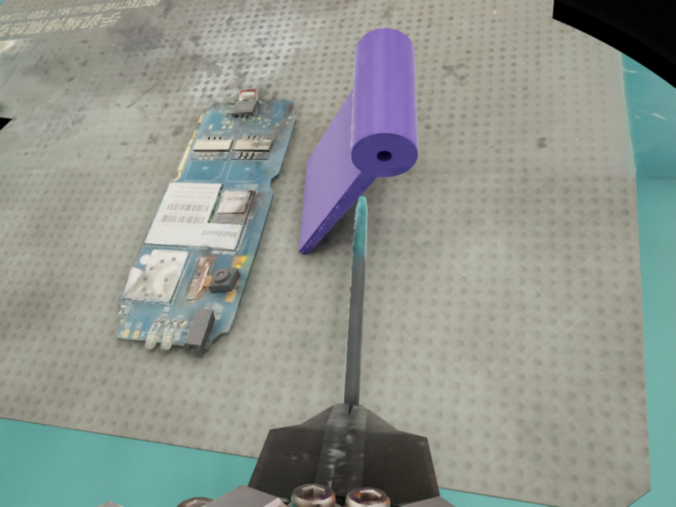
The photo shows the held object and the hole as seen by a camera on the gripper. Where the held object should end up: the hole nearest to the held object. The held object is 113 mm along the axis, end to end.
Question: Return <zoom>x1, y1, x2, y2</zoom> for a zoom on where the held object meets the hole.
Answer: <zoom>280, 130, 440, 290</zoom>
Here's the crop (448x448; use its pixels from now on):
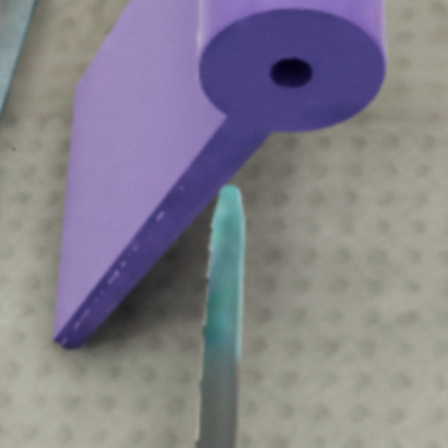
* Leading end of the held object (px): (230, 191)
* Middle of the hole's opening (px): (291, 73)
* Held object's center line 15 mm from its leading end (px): (223, 315)
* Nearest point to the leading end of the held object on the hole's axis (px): (291, 158)
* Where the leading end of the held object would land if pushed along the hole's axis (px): (232, 106)
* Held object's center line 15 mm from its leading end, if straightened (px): (226, 314)
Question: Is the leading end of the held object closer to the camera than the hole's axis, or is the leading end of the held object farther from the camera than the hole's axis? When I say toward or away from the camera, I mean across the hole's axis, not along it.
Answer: Farther
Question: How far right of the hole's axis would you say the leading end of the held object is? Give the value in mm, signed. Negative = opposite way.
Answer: -6
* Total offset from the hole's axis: 8 mm
